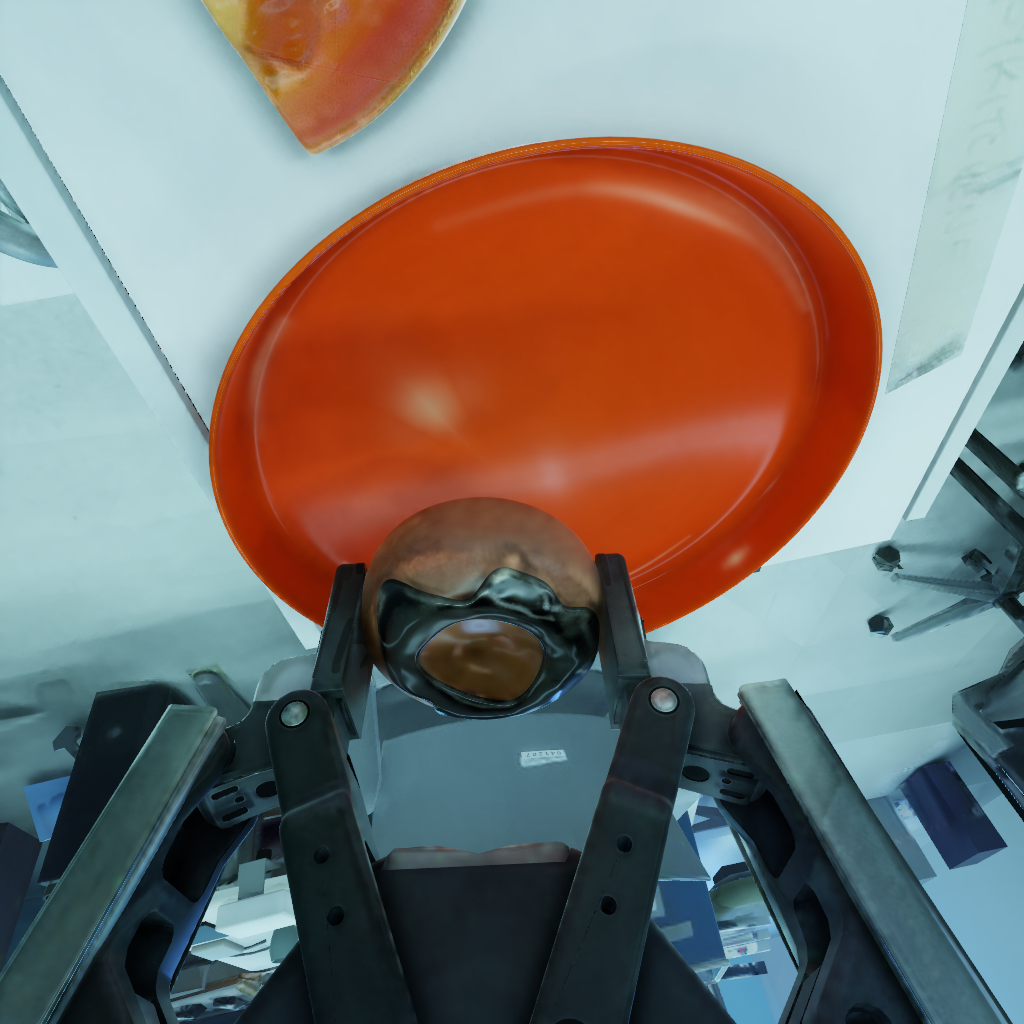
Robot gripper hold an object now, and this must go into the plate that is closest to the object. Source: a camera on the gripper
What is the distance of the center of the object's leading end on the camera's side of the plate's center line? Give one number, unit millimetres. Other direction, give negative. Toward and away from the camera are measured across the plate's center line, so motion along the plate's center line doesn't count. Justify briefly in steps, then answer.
Leading end at [483, 581], plate at [560, 492]
Gap along the axis ≈ 22.7 mm
Pushed straight in, it lands at [472, 520]
Its miss has a component of 4.9 px away from the camera
Scale that way ≈ 2.4 px/mm
Offset = 4.9 / 2.4 = 2.0 mm
=> -2.0
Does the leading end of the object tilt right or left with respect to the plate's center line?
right
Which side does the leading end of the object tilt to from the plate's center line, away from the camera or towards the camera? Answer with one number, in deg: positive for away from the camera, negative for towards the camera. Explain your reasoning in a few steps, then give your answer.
Leading end at [483, 581]
20 mm back along its center line: [483, 640]
If it were straight, that would be at [495, 646]
The difference has a component of 7.8 px towards the camera
At about 2.29 px/mm, that's 7.8 / 2.29 = 3.4 mm
Its tail end leans asin(3.4 / 20) = 10° that way, so its leading end points away from the camera
=> 10
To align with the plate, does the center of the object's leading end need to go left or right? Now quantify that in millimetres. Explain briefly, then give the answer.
Leading end at [483, 581], plate at [560, 492]
Gap along the axis ≈ 22.7 mm
Pushed straight in, it lands at [472, 520]
Its miss has a component of 91.9 px left
Scale that way ≈ 3.47 px/mm
Offset = 91.9 / 3.47 = 26.5 mm
=> 26.5 mm right
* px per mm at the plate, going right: 3.5
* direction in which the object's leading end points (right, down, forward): [-0.03, -0.60, 0.80]
